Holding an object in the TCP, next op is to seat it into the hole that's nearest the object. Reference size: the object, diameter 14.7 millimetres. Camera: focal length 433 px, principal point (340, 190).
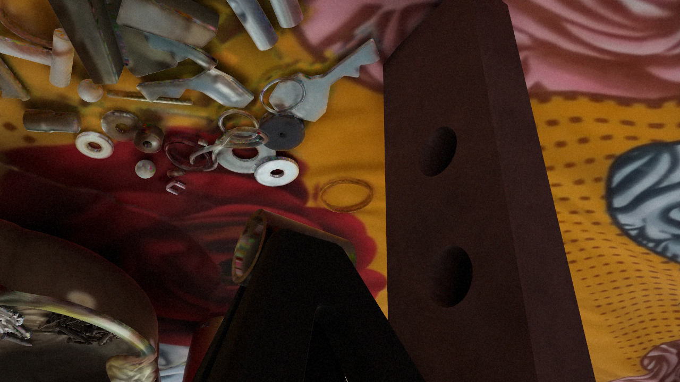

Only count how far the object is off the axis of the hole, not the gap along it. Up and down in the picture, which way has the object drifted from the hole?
Down

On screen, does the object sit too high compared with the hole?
No

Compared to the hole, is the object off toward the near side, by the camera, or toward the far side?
Toward the near side, 3.2 mm.

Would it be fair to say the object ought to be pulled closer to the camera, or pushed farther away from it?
pushed

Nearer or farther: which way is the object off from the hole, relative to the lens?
Nearer

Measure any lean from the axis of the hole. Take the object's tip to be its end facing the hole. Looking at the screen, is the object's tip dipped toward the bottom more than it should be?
Yes

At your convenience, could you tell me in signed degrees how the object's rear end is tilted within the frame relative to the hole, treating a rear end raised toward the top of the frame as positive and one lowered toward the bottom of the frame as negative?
+3.3°

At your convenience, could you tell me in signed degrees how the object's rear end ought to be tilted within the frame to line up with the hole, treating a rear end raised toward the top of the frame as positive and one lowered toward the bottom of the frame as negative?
-3.3°
